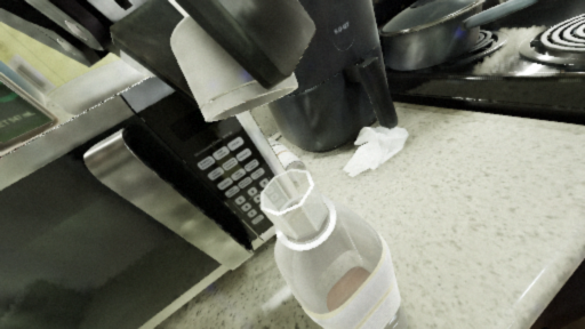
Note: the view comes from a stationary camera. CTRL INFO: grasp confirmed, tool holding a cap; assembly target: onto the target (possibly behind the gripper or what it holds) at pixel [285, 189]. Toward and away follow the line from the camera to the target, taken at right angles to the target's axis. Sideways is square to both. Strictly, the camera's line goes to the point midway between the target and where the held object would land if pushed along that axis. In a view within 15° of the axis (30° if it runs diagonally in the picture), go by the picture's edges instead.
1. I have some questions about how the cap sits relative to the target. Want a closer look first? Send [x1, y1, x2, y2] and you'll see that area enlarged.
[160, 0, 440, 280]
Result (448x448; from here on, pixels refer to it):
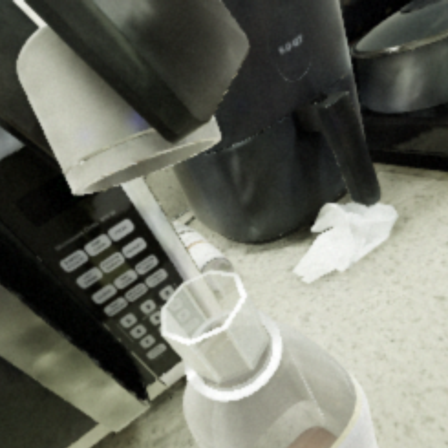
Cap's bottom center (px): (151, 169)
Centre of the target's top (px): (201, 303)
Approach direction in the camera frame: [0.40, 0.72, 0.56]
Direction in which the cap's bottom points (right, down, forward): [0.38, 0.89, 0.25]
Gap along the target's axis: 37.1 mm
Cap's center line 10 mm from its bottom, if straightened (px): (123, 120)
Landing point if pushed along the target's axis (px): (221, 291)
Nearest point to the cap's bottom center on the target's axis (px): (123, 185)

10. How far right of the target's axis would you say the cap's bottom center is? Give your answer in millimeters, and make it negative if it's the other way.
6.4

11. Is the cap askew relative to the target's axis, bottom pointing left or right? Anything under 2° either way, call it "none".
Left

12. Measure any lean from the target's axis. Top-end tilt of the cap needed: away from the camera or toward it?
The top end needs tilting 19° toward the camera.

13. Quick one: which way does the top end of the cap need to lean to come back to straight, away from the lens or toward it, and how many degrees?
Toward the lens, 19°
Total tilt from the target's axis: 21°
